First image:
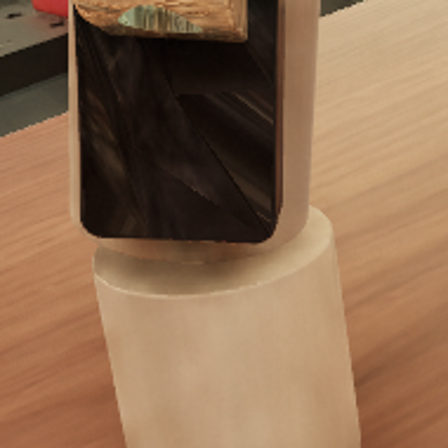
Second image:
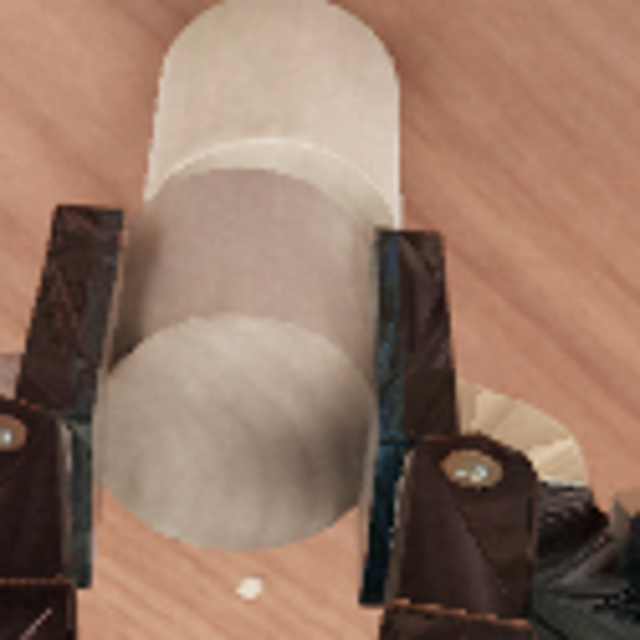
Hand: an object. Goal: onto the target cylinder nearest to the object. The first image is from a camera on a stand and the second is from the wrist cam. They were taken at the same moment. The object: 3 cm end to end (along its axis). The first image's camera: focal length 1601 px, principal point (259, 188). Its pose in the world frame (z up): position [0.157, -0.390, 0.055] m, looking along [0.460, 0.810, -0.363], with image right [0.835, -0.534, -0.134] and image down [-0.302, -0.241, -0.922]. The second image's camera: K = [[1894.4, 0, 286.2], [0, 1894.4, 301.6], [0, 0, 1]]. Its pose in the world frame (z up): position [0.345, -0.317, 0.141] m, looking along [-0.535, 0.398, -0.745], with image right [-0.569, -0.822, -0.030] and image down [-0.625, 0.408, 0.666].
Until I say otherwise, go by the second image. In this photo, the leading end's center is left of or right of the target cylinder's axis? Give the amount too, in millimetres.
left, 2.8 mm
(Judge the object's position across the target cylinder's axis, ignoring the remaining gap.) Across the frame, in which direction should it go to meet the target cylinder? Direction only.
right
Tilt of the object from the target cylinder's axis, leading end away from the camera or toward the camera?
away
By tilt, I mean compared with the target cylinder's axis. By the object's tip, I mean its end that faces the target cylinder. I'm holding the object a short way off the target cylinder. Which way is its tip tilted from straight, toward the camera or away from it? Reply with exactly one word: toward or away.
away
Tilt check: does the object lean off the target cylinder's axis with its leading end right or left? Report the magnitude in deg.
left, 0.6°
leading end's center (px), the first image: (189, 212)
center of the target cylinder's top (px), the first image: (211, 241)
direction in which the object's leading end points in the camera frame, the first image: [-0.03, 0.92, 0.39]
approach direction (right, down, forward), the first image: [0.13, 0.92, 0.36]
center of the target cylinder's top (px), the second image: (270, 246)
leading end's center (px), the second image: (242, 279)
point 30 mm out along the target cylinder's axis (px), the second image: (259, 442)
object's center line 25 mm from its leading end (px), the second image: (235, 412)
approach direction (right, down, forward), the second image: [0.03, -0.67, 0.75]
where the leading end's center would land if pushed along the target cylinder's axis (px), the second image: (243, 263)
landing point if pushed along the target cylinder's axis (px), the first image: (193, 233)
